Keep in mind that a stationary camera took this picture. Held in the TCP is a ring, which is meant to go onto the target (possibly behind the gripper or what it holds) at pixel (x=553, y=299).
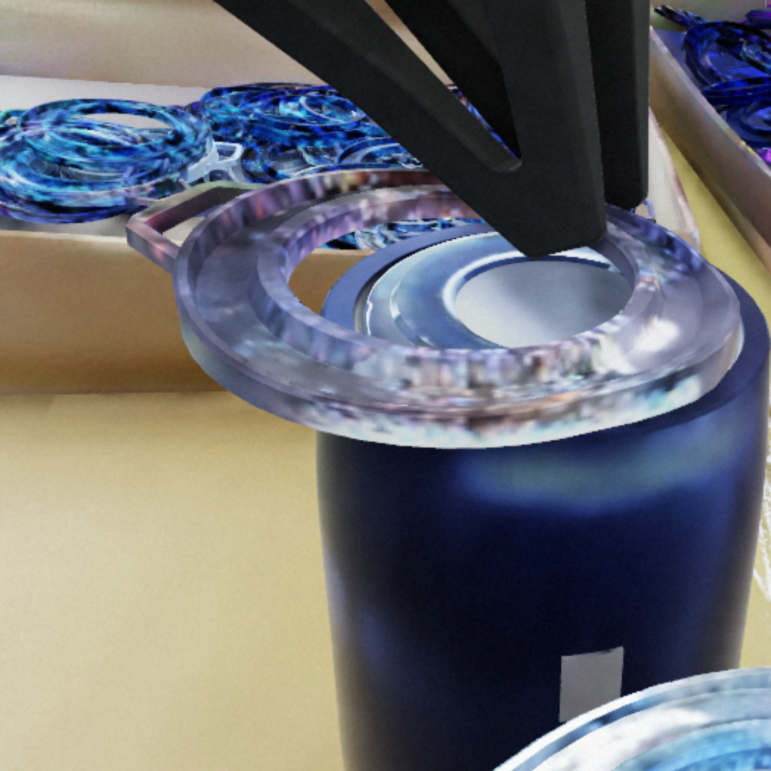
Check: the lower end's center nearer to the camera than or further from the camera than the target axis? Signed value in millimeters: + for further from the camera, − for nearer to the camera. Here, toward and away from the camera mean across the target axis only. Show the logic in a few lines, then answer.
Lower end at (454, 301), target at (553, 299)
Gap along the axis ≈ 9.8 mm
Pushed straight on, it lands at (456, 358)
Its miss has a component of 61.9 px nearer to the camera
Scale that way ≈ 3.21 px/mm
Offset = 61.9 / 3.21 = 19.3 mm
So: -19.3
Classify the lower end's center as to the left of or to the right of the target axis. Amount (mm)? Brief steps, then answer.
Lower end at (454, 301), target at (553, 299)
Gap along the axis ≈ 9.8 mm
Pushed straight on, it lands at (456, 358)
Its miss has a component of 96.7 px to the left
Scale that way ≈ 6.72 px/mm
Offset = 96.7 / 6.72 = 14.4 mm
So: Left, 14.4 mm
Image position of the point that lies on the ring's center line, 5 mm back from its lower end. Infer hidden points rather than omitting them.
(454, 271)
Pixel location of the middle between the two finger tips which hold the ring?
(590, 230)
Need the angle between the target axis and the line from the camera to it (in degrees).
61°
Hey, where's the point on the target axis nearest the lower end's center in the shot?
(554, 246)
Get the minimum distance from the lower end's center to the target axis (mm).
24.1 mm
